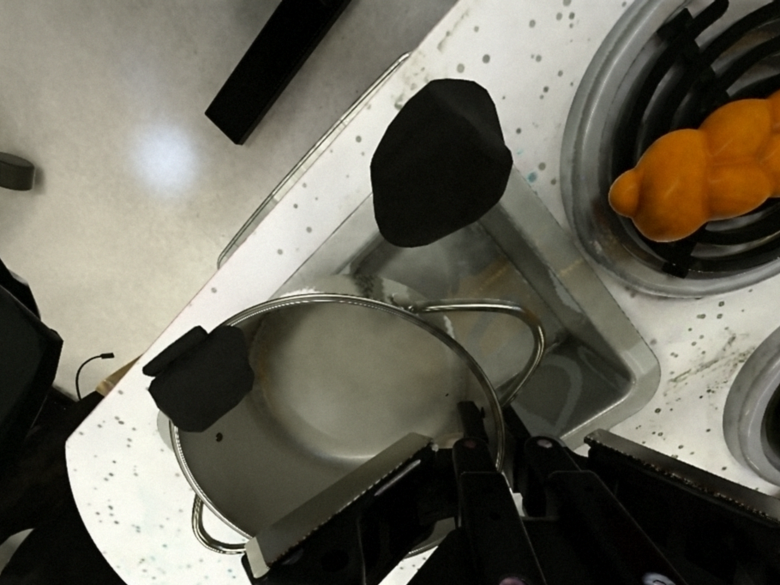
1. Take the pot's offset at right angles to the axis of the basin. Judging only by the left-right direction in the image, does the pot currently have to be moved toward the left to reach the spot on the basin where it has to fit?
No
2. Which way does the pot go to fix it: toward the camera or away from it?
Away from the camera, 21.3 mm.
